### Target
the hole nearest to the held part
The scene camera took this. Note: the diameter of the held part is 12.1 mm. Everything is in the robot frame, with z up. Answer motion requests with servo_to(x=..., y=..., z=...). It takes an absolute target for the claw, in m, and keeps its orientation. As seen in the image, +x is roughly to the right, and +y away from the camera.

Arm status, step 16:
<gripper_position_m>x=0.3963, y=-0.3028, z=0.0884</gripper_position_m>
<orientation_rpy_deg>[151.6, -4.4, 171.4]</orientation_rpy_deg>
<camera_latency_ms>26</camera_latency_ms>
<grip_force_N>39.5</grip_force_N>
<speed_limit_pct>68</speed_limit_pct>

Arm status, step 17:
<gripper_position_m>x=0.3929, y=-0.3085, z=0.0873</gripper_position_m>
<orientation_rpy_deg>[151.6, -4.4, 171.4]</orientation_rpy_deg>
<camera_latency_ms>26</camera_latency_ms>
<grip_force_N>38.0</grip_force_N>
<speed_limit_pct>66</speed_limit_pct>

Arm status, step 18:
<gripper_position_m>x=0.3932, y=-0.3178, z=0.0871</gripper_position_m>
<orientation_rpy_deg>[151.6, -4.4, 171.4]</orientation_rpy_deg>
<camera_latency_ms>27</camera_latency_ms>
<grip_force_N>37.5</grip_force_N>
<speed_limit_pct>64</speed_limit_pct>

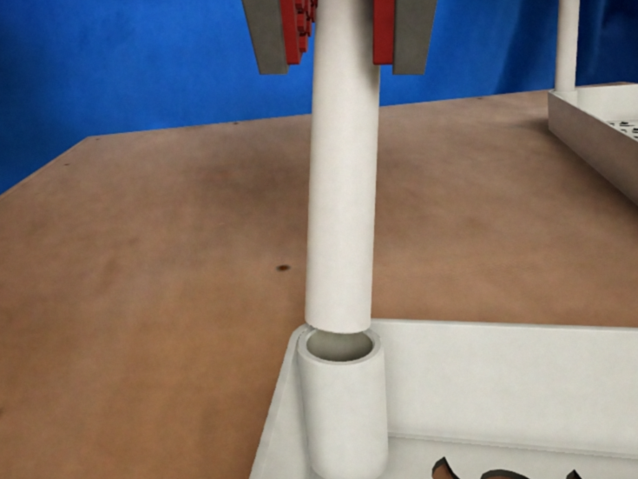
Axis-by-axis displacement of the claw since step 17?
x=0.0003, y=-0.0093, z=-0.0002
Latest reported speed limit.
64%
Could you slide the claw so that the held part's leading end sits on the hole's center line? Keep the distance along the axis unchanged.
servo_to(x=0.3933, y=-0.3183, z=0.0871)
